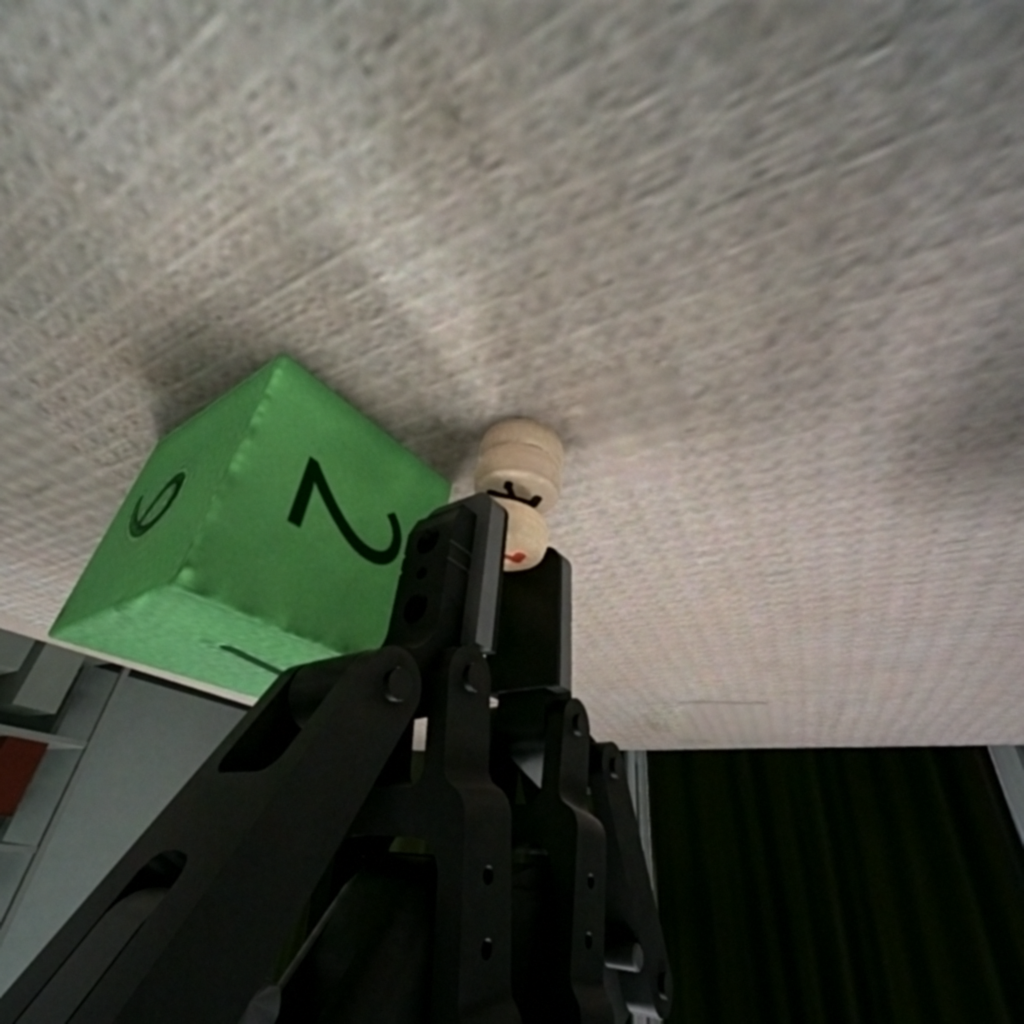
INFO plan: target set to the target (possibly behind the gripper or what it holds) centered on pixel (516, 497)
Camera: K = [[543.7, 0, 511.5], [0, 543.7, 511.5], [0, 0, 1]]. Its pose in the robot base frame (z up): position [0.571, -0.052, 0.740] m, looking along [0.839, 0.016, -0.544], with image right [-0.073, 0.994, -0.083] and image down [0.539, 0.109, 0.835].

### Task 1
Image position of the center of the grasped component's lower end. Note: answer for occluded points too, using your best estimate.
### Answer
(503,519)
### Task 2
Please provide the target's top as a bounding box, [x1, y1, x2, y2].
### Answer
[474, 471, 558, 520]
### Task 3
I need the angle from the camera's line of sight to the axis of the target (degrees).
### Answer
56
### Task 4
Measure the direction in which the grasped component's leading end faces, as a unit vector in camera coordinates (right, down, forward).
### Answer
[0.13, -0.85, 0.50]
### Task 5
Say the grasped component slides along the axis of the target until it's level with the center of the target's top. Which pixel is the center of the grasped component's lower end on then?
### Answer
(506,496)
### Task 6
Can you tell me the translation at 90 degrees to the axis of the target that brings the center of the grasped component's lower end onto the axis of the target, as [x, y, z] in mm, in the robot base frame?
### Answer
[0.0, 2.8, 0.0]
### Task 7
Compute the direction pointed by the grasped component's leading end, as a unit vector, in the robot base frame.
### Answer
[-0.05, 0.05, -1.00]
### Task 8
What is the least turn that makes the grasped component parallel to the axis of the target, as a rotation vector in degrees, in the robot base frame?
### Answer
[-3, -3, 0]
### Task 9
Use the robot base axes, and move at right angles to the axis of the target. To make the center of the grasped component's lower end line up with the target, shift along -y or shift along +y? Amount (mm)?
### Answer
2.8 mm +y
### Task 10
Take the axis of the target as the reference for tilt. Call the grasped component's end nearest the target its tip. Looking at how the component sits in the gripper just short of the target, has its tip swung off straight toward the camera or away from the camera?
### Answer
Its tip has swung 3° toward the camera.
